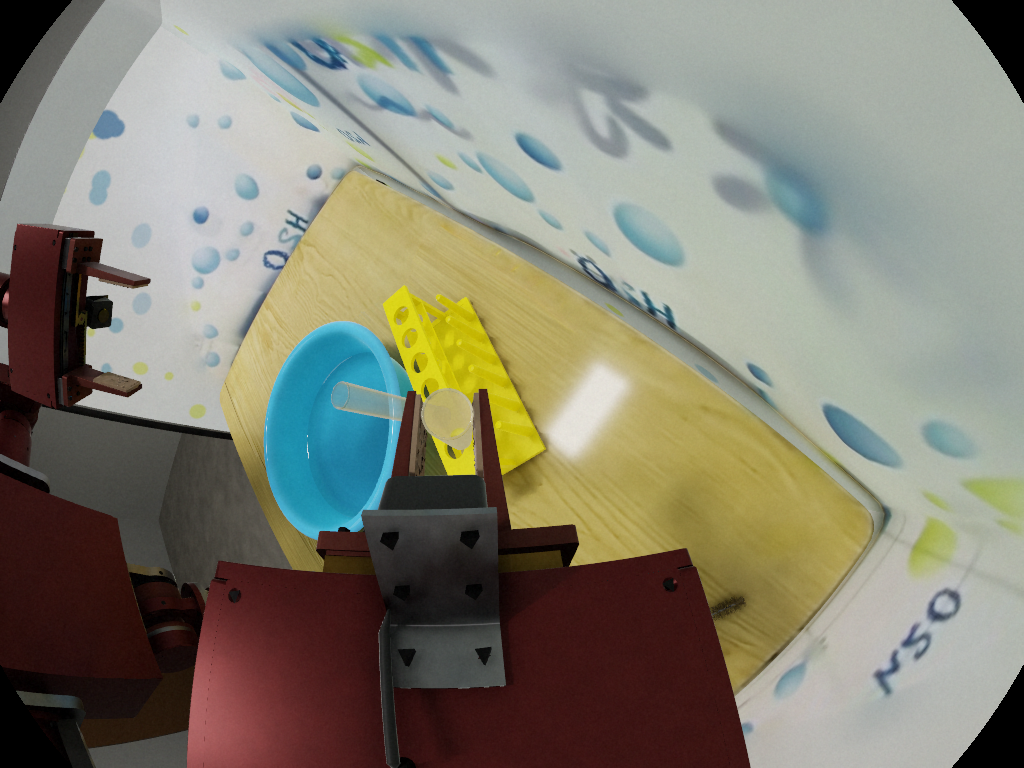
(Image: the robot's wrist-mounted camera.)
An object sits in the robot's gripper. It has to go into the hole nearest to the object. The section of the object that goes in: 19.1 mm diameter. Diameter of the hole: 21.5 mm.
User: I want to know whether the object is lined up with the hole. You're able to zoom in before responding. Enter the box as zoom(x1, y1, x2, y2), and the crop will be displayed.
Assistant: zoom(400, 360, 550, 510)
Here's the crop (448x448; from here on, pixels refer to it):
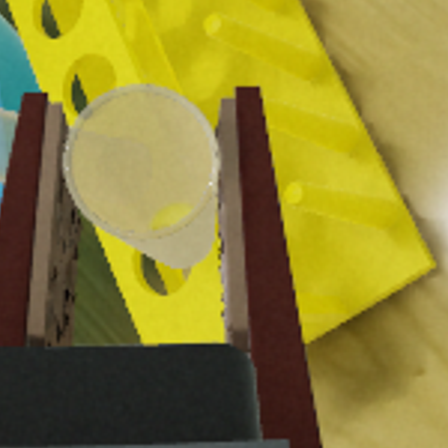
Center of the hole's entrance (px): (162, 260)
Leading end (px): (180, 235)
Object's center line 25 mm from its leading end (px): (178, 231)
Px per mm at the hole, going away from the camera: 2.8
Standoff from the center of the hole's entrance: 9.6 mm
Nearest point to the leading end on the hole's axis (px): (144, 258)
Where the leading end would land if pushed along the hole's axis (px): (198, 237)
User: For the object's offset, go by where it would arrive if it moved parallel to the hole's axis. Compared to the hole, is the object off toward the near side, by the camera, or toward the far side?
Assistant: Toward the near side, 11.8 mm.
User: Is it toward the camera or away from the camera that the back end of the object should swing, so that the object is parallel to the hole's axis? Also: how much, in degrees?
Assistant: Away, 31°
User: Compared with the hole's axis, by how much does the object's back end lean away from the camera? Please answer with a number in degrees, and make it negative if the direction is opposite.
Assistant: -31
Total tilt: 31°
